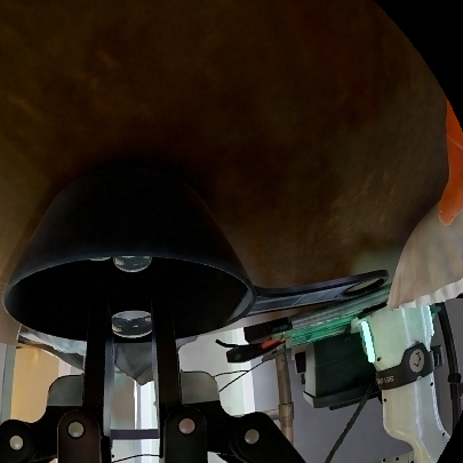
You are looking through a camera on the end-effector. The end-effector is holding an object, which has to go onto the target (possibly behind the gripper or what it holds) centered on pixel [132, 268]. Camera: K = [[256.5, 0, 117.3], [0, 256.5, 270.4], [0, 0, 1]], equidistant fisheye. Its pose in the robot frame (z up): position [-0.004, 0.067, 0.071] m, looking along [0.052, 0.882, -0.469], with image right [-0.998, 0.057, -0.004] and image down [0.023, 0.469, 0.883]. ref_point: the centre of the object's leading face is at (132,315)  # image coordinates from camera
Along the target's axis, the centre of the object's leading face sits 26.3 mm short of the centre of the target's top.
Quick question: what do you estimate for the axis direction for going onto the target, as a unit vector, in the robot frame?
[0.00, 0.00, -1.00]
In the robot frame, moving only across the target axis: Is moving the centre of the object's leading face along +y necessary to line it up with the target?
yes
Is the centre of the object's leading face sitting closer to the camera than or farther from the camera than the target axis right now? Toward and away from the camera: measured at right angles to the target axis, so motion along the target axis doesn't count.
closer
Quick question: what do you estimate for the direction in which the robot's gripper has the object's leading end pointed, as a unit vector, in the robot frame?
[0.02, -0.06, -1.00]
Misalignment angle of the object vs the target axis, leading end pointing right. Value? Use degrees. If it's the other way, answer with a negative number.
-1.3
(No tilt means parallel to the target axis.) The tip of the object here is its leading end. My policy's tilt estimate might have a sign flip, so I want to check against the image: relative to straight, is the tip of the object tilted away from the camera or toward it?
The tip is tilted toward the camera.
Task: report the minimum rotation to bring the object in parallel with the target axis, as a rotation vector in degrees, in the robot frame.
[4, 1, 0]
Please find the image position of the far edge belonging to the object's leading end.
(132,320)
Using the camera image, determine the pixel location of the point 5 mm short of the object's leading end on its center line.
(132,327)
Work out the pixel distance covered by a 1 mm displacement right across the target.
2.1
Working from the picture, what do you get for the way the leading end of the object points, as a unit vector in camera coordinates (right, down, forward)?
[-0.02, -0.91, 0.42]
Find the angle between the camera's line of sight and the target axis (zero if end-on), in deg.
61.4
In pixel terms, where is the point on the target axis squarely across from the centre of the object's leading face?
(133,320)
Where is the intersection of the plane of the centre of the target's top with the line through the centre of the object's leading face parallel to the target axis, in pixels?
(131,259)
